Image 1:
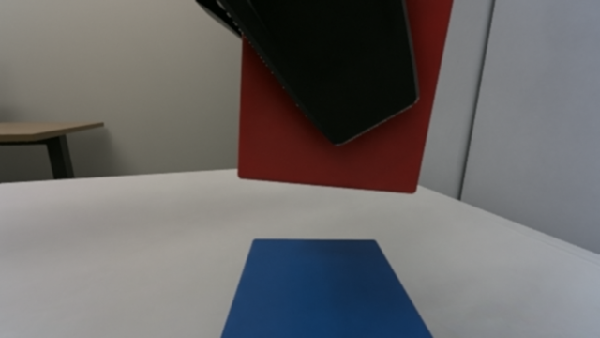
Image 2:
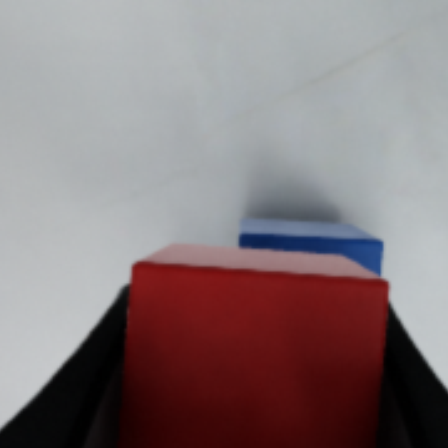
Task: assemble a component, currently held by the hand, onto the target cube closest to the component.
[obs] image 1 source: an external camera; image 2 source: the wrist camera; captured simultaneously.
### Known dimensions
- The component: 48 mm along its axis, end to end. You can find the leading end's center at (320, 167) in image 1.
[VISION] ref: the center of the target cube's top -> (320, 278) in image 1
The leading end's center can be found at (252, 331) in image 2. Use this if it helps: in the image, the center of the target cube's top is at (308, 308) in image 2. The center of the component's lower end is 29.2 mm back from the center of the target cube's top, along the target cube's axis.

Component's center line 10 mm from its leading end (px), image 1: (323, 138)
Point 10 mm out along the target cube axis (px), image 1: (321, 248)
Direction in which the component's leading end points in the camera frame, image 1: [-0.09, 0.97, 0.22]
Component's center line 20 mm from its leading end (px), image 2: (253, 351)
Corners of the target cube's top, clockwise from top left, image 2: (238, 232), (385, 240), (373, 379), (231, 376)
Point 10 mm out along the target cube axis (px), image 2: (312, 316)
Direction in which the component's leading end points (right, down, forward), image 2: [-0.09, -0.04, 0.99]
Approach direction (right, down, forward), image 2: [-0.11, -0.11, 0.99]
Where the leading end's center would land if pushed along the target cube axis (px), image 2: (250, 303)
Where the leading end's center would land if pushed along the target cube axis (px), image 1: (317, 244)
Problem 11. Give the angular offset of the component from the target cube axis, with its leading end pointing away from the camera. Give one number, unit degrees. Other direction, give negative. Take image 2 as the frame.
4
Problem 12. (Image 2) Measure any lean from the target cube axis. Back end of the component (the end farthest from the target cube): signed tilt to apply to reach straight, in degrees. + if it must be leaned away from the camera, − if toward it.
4°
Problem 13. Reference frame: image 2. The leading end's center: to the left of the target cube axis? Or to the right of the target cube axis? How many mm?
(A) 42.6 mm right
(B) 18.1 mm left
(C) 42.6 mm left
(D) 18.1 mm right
B
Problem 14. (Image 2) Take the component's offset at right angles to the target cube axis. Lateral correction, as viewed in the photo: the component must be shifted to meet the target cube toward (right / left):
Right
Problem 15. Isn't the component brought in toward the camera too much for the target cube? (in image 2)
Yes
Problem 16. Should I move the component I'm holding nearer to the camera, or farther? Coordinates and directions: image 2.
I should move it farther.
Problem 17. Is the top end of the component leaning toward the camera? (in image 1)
No
